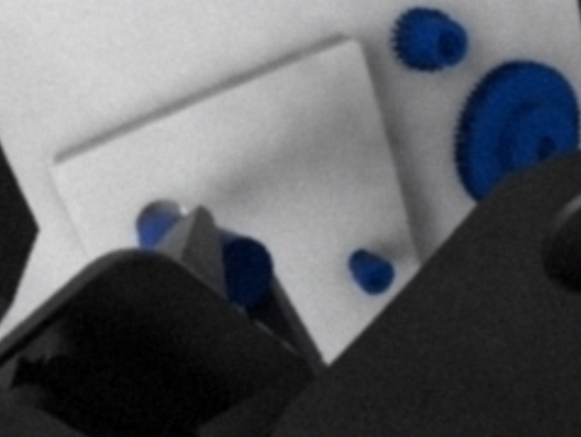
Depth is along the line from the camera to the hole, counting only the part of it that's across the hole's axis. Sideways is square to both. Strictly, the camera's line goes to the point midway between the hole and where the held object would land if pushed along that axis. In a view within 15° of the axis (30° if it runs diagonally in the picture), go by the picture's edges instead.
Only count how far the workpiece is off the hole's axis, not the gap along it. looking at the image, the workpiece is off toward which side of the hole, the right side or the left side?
the left side

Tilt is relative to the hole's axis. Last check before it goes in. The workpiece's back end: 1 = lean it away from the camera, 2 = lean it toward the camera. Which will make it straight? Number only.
1

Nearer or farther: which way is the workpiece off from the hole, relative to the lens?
Nearer

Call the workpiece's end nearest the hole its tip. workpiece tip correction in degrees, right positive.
13.5

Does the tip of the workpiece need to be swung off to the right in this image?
Yes.
